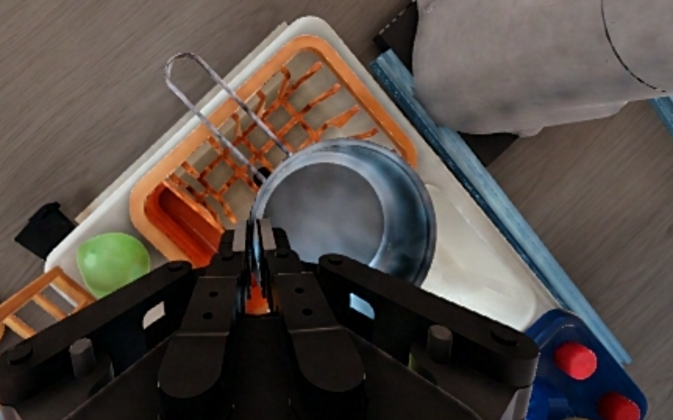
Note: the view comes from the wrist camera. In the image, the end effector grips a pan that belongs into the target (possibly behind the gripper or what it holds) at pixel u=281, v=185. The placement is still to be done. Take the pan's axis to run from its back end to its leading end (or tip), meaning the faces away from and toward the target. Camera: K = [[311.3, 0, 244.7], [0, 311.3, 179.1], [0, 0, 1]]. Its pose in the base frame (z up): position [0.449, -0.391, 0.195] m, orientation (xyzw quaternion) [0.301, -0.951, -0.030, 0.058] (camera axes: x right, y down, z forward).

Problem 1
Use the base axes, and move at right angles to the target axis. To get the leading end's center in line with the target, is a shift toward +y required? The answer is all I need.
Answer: No
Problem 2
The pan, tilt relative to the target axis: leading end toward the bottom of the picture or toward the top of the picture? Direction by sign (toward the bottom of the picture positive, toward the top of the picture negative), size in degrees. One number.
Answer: 2
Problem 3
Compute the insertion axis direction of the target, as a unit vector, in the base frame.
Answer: [0.00, 0.00, -1.00]
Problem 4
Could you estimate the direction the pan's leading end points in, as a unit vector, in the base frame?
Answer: [-0.02, 0.04, -1.00]
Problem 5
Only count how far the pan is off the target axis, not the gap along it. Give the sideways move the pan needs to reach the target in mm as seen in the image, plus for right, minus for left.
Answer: -24 mm
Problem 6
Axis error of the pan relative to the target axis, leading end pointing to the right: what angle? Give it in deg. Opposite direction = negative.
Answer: -1
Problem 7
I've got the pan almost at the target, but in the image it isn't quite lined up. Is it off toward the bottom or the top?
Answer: bottom
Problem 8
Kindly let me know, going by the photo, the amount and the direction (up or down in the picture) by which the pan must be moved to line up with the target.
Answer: Up, 23 mm
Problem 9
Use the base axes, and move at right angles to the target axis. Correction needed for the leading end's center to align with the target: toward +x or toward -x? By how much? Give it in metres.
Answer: +x, 0.033 m
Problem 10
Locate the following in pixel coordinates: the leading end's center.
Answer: (323, 225)
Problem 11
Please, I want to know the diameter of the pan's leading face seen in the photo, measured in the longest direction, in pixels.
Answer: 145 px
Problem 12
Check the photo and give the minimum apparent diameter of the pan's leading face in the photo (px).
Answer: 138 px
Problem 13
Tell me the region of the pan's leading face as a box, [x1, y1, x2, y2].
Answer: [252, 153, 392, 296]
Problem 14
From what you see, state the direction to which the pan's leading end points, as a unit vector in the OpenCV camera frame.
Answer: [-0.10, -0.05, 0.99]
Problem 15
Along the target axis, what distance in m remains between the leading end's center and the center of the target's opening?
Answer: Can't tell exactly from nearly end-on: probably 0.000 to 0.012 m. A look from the side would help.
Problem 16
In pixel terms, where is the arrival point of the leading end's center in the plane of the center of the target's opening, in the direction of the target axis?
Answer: (318, 222)
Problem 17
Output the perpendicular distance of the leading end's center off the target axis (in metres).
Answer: 0.033 m
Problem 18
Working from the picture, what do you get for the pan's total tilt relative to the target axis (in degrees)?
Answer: 3°
